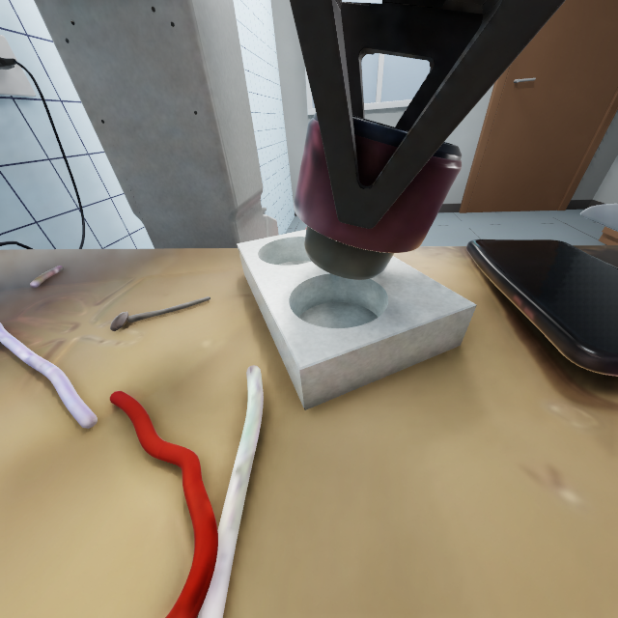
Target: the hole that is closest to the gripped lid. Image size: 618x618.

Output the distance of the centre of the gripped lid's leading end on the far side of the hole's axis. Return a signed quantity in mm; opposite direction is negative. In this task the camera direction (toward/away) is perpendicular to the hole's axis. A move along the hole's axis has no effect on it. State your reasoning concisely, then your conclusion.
Bottom at [343, 258], hole at [337, 296]
Gap along the axis ≈ 13.9 mm
Pushed straight in, it lands at [343, 279]
Its miss has a component of 17.4 px away from the camera
Scale that way ≈ 0.89 px/mm
Offset = 17.4 / 0.89 = 19.6 mm
So: +19.6

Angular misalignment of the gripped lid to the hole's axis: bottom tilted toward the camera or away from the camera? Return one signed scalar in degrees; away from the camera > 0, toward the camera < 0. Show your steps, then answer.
If it were straight, the gripped lid would be seen about 65° from end-on
It's seen about 64° from end-on
Its back end leans 65 - 64 = 1° toward the camera, so its bottom points away from the camera
So: +1

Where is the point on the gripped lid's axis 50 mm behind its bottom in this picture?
[375, 165]

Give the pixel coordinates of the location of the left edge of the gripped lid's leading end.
[305, 249]

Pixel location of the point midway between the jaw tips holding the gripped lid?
[360, 202]

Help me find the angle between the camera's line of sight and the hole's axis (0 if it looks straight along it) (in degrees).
56°

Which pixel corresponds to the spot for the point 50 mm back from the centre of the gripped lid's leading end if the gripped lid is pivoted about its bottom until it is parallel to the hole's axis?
[345, 161]

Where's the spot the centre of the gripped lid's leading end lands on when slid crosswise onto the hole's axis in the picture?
[337, 274]
